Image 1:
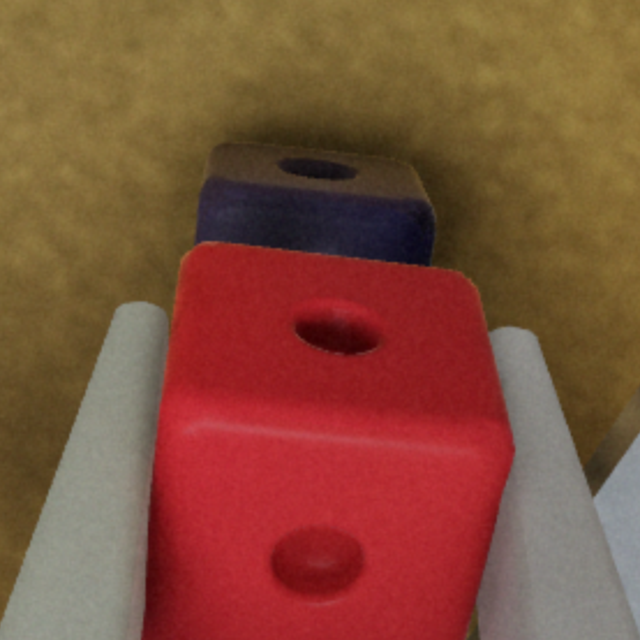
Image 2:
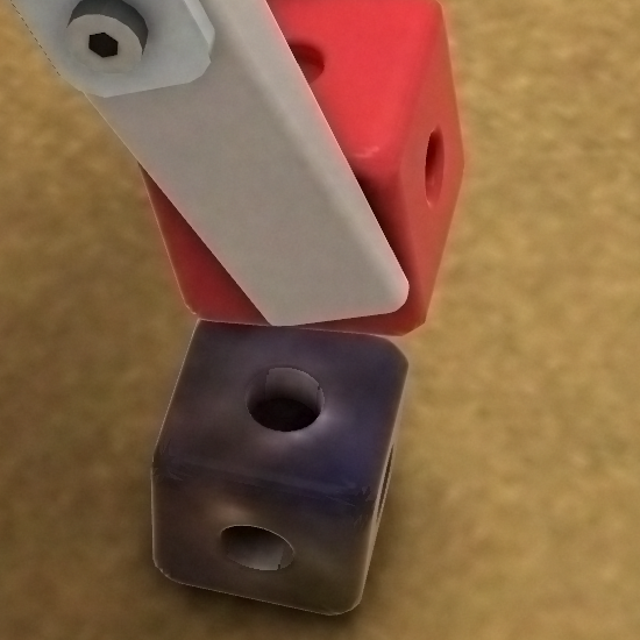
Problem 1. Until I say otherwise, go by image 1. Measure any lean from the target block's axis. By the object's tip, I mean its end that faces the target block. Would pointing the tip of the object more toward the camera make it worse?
Yes

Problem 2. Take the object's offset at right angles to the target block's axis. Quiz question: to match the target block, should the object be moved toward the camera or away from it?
Away from it

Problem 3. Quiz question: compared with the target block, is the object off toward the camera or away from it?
Toward it

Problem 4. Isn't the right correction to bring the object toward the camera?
No
